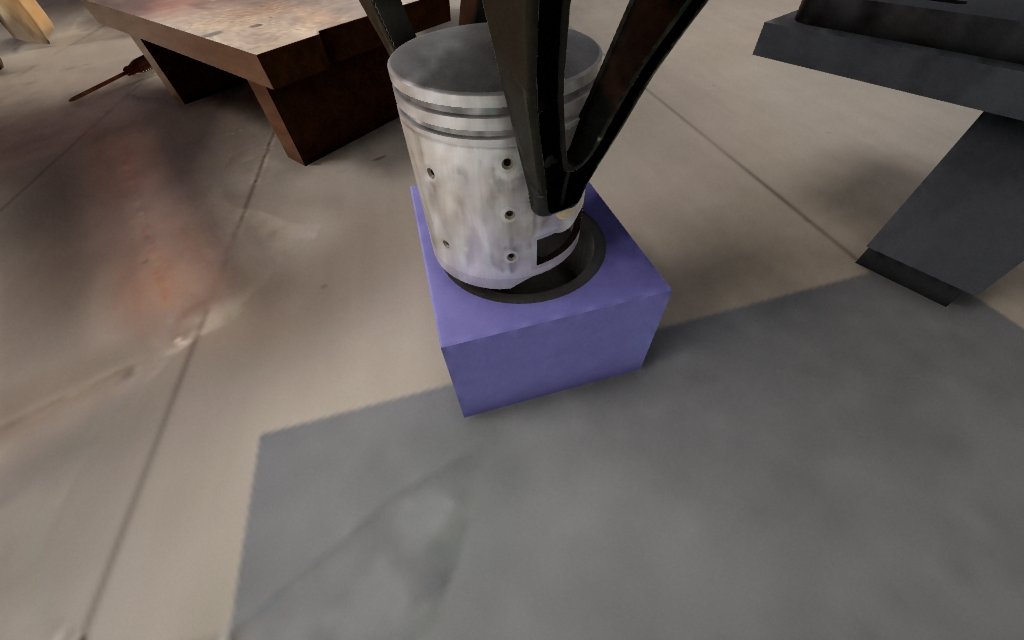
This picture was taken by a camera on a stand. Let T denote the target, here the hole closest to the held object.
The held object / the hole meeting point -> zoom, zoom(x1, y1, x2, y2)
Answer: zoom(310, 0, 670, 360)
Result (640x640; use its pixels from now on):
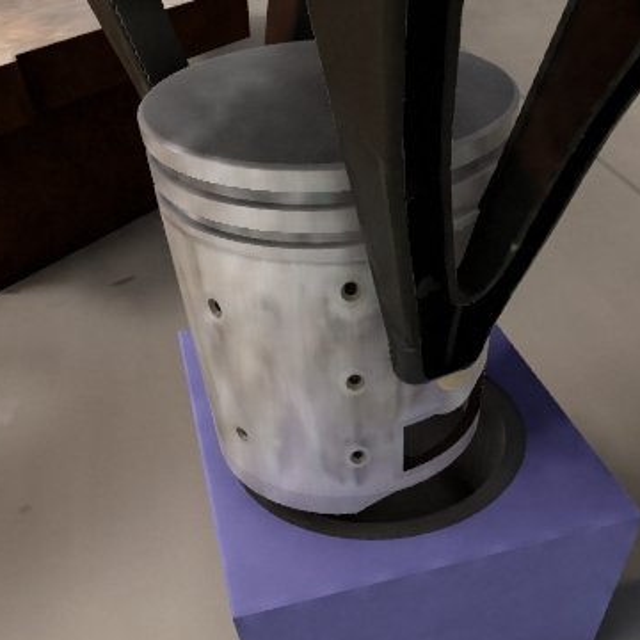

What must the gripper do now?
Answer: Move the held object 6.1 mm right and 1.0 mm away from the camera. Then guide it straight in.
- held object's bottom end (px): x=347, y=420
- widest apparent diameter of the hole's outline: 256 px
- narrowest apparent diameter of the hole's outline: 165 px
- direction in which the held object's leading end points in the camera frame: [0.03, 0.63, 0.78]
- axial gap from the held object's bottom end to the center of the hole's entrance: 3.8 mm
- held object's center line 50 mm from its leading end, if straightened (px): x=328, y=157
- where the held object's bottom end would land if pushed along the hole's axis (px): x=348, y=434
